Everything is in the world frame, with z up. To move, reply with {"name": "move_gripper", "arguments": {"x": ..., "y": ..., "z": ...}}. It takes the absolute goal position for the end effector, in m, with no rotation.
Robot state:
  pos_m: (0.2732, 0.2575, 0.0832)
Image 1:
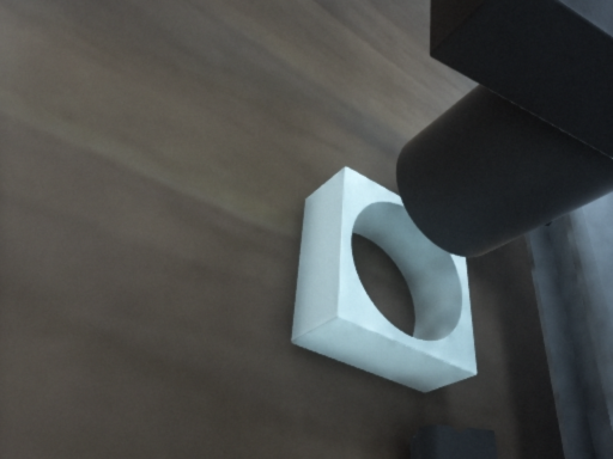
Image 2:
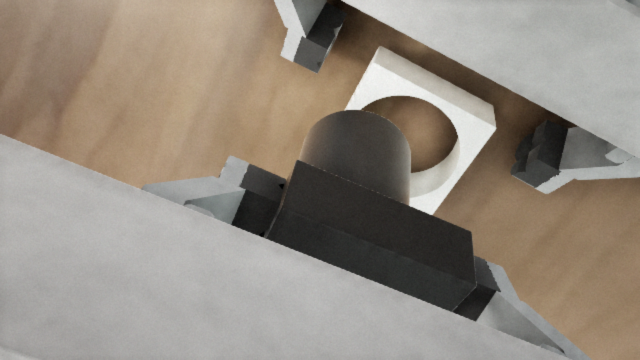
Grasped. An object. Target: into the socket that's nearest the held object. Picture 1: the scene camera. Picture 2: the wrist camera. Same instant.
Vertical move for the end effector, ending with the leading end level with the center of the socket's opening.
{"name": "move_gripper", "arguments": {"x": 0.2732, "y": 0.2575, "z": 0.0663}}
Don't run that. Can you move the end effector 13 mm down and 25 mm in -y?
{"name": "move_gripper", "arguments": {"x": 0.2732, "y": 0.2325, "z": 0.0702}}
